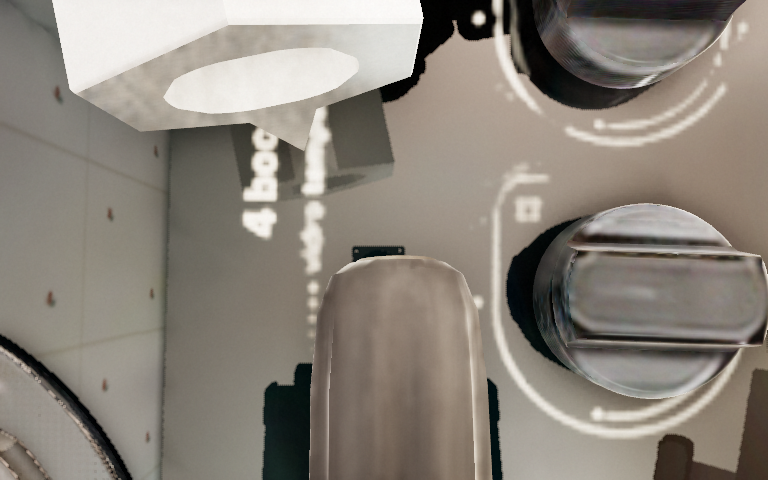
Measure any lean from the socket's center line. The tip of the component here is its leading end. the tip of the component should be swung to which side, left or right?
left

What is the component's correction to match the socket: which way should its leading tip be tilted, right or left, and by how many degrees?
Left, 11 degrees

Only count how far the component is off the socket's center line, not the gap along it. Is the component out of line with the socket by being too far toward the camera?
No

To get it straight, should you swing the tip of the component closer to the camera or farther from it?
closer

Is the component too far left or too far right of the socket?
right
